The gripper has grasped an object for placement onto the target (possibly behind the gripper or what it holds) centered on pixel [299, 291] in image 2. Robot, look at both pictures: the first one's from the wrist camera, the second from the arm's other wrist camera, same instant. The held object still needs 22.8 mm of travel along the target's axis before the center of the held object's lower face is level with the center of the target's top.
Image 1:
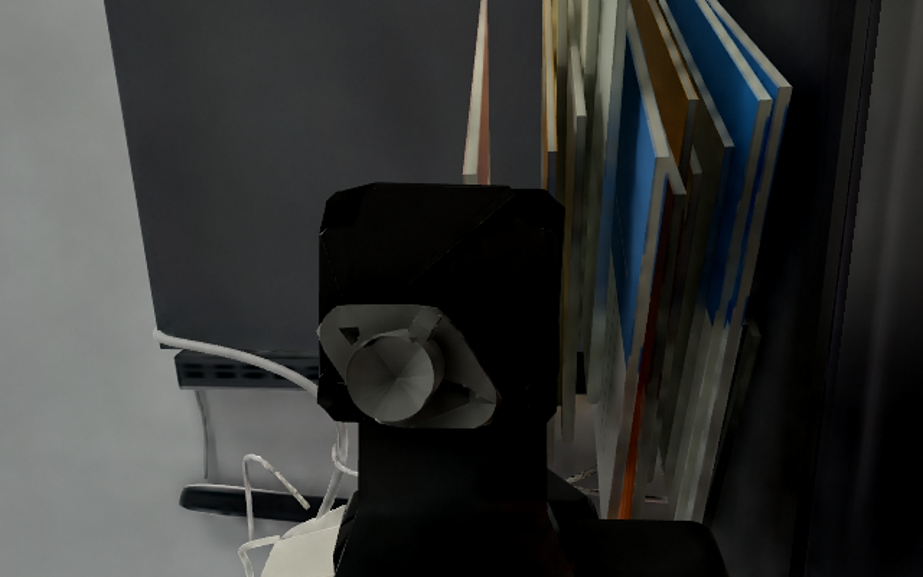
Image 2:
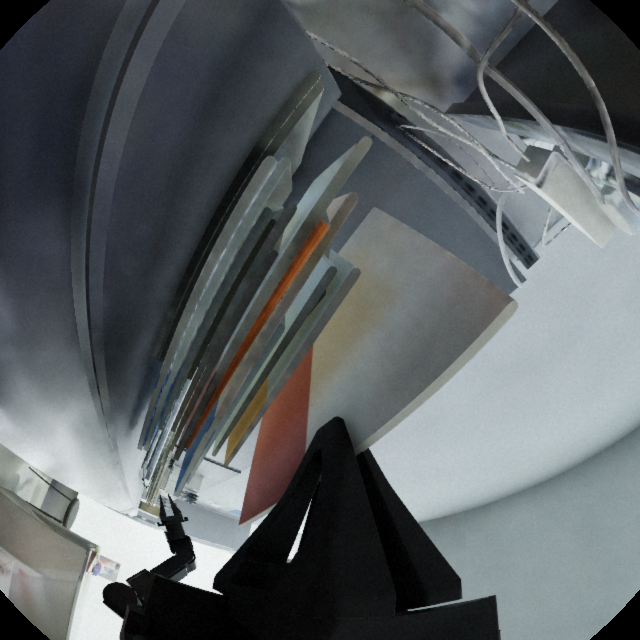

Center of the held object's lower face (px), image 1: (487, 258)
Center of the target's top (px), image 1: (541, 228)
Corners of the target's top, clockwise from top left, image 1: (540, 53), (541, 310), (542, 464), (540, 186)
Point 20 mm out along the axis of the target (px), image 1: (497, 229)
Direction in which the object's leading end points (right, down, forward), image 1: [1.00, -0.01, -0.05]
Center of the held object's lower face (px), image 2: (326, 319)
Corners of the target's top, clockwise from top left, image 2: (314, 237), (362, 272), (270, 407), (276, 299)
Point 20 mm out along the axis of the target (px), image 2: (321, 303)
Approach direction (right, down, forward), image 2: [-0.83, -0.47, -0.29]
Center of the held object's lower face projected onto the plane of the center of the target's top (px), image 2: (299, 304)
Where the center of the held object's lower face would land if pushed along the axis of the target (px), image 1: (541, 257)

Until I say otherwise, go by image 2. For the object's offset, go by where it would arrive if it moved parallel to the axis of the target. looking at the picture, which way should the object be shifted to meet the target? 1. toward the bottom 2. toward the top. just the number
2

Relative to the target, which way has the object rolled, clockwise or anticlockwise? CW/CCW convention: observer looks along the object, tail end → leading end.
Anticlockwise

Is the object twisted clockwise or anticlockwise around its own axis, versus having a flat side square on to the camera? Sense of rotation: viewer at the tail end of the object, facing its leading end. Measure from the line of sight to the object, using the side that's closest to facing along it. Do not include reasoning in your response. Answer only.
Anticlockwise

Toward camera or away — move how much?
24.2 mm away from the camera.

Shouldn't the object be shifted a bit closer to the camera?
No

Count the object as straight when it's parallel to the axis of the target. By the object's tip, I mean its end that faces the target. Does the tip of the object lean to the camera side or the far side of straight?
It leans to the far side, by 2°.

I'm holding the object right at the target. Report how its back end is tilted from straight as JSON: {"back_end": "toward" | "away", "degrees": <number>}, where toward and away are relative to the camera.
{"back_end": "toward", "degrees": 2}

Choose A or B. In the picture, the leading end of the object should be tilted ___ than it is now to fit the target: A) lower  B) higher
A

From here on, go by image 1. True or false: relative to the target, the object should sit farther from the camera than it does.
True

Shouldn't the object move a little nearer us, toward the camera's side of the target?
No

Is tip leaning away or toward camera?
away

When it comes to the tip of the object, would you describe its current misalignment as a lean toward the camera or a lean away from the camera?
Away
